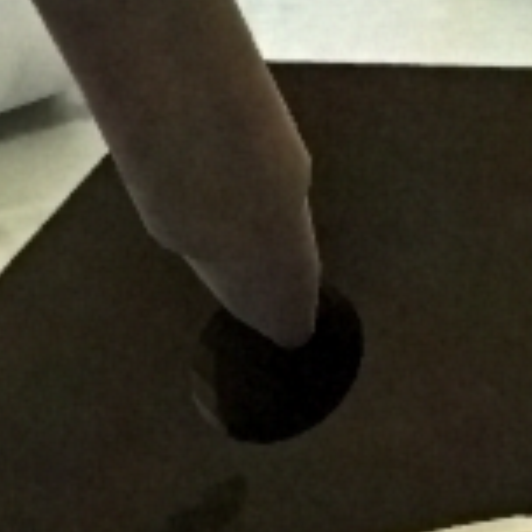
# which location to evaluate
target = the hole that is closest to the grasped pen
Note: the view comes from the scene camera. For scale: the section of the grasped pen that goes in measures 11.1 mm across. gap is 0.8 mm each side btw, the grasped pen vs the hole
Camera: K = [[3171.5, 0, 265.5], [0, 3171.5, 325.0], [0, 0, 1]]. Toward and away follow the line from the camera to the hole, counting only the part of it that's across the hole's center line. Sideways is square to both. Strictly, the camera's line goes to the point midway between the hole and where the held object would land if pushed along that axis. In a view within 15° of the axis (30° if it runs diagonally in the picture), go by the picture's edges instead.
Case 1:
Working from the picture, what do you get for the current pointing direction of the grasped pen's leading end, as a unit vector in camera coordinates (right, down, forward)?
[0.28, 0.57, 0.77]

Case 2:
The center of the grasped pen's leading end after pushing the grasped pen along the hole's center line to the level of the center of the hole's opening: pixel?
[327, 370]

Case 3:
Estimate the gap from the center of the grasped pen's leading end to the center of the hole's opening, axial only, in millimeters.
5.9

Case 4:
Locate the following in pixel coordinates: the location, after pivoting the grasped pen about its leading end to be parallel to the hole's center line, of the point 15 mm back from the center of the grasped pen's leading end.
[204, 226]

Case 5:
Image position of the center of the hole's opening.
[276, 358]

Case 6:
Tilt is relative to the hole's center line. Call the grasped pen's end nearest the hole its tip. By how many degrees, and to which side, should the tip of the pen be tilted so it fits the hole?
10° to the right

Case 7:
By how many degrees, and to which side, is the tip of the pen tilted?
10° to the left

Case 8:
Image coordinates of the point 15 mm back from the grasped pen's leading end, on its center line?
[230, 195]

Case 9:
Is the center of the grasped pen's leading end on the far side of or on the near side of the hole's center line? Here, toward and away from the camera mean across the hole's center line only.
Near side

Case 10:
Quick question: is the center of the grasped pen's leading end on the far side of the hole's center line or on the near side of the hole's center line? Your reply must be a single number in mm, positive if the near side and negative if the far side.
3.6

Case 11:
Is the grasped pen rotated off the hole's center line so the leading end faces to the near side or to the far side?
Near side

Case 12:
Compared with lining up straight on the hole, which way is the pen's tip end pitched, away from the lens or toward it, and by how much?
Toward the lens, 3°

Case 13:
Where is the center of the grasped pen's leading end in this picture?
[295, 332]

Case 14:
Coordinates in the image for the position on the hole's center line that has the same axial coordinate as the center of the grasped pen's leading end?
[242, 319]

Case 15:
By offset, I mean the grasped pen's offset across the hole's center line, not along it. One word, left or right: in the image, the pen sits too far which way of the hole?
right

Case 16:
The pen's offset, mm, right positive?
2.1 mm
